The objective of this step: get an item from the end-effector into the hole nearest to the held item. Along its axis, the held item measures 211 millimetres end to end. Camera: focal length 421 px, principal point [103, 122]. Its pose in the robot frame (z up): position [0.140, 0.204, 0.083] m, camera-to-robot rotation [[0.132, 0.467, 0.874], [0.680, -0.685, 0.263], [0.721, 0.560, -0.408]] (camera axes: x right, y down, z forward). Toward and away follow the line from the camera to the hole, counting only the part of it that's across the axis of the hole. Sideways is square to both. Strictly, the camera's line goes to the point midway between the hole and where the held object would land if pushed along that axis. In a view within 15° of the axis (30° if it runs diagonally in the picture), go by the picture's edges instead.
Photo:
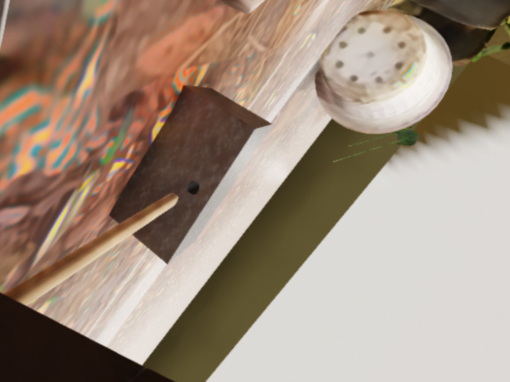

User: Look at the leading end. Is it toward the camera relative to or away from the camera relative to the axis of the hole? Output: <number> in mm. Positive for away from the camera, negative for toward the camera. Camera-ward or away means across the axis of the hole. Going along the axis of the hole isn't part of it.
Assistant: 6
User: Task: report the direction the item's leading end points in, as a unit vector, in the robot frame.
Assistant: [0.77, 0.64, -0.02]
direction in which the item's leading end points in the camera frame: [0.52, -0.09, 0.85]
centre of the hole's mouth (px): [193, 187]
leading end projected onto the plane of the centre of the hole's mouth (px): [181, 194]
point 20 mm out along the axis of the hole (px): [176, 196]
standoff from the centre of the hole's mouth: 10 mm
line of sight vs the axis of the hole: 22°
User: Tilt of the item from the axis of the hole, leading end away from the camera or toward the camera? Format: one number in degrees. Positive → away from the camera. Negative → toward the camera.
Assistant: -2
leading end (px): [173, 198]
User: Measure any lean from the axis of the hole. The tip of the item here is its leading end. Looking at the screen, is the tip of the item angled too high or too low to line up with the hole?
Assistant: Too high
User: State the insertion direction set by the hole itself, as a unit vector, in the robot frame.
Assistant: [0.79, 0.61, 0.00]
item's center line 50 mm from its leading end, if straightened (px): [116, 228]
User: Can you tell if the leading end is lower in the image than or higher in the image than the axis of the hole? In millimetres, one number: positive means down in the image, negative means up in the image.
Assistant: 0
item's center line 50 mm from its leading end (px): [115, 235]
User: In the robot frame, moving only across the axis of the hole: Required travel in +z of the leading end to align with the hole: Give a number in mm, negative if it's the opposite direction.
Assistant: 3
